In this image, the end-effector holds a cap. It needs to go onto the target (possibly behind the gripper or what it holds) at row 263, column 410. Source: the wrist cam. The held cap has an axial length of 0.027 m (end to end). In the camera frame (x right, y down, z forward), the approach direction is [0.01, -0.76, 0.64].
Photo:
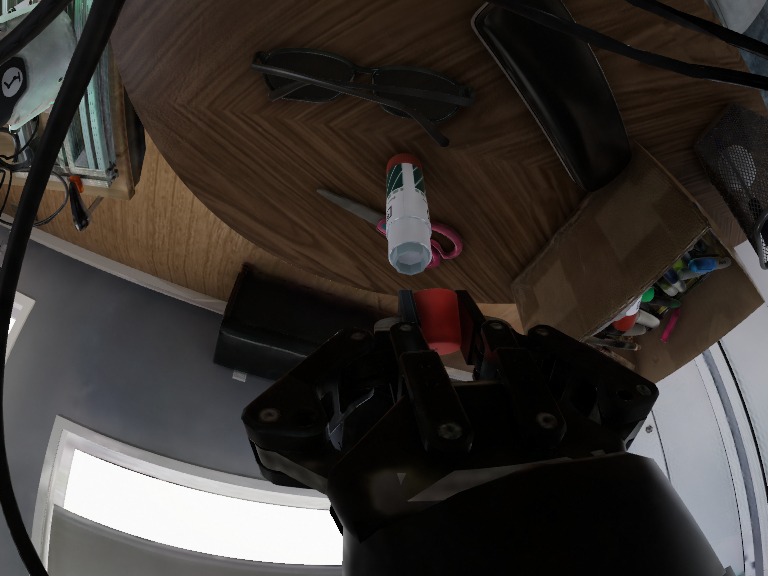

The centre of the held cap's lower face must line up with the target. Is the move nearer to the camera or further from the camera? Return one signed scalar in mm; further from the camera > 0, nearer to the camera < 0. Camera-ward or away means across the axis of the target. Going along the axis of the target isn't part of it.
-10

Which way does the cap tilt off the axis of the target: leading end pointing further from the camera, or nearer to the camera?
nearer

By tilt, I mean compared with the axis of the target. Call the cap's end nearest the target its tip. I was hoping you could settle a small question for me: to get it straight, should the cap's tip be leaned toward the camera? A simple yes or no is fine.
No

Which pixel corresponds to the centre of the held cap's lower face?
[432, 299]

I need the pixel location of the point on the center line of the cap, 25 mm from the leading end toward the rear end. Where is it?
[436, 346]

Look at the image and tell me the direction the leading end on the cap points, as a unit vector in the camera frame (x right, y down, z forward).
[-0.02, -0.89, 0.45]

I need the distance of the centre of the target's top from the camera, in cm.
17.7 cm

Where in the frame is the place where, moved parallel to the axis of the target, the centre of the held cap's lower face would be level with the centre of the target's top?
[429, 274]
